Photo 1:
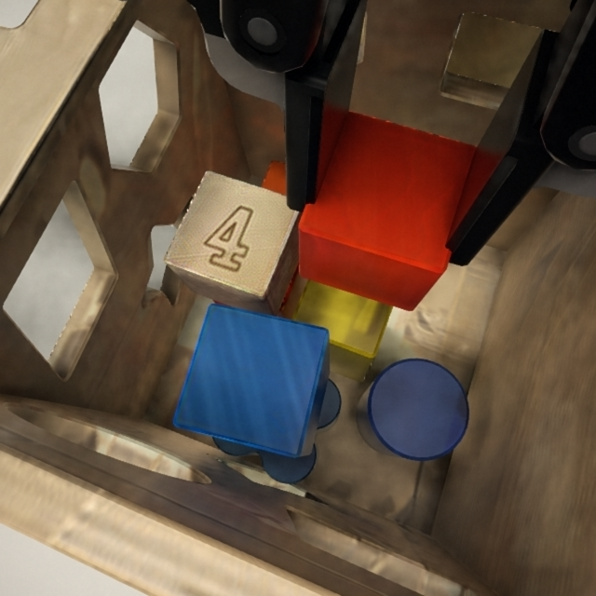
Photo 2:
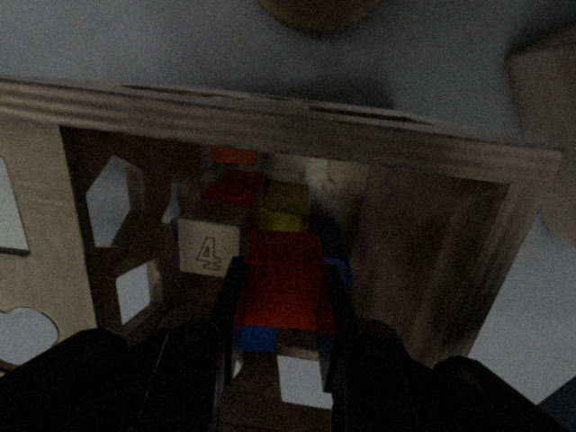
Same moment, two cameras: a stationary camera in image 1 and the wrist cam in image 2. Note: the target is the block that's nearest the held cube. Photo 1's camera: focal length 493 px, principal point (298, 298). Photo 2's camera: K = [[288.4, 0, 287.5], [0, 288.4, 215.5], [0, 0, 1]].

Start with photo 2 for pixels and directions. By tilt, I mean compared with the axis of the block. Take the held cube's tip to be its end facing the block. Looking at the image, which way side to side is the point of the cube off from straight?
Left
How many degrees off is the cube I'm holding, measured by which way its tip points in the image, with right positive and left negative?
-3°
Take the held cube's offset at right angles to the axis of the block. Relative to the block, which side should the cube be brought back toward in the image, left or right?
Left
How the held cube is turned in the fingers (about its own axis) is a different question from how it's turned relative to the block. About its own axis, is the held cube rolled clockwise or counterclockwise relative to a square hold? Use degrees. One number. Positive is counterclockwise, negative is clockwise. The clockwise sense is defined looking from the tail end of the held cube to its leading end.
1
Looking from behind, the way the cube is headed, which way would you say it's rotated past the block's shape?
Counterclockwise.
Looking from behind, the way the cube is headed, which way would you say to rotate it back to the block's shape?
Clockwise.
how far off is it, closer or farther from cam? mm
closer, 6 mm
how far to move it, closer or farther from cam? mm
farther, 6 mm
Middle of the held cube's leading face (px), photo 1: (371, 242)
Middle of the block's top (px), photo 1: (346, 301)
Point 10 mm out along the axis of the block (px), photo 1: (347, 291)
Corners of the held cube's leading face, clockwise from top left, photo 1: (333, 177), (442, 209), (413, 314), (297, 277)
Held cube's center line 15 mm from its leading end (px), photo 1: (381, 214)
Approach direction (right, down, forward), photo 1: [0.06, 0.30, 0.95]
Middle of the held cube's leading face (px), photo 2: (283, 259)
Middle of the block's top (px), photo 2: (281, 234)
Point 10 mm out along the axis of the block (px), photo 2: (280, 243)
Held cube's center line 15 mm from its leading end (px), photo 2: (282, 278)
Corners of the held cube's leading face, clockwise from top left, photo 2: (252, 228), (319, 233), (311, 287), (250, 283)
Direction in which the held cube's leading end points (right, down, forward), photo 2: [0.01, -0.39, 0.92]
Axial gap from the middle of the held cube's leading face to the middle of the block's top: 3.5 cm
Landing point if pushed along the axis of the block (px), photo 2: (288, 226)
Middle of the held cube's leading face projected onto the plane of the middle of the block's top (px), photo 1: (362, 287)
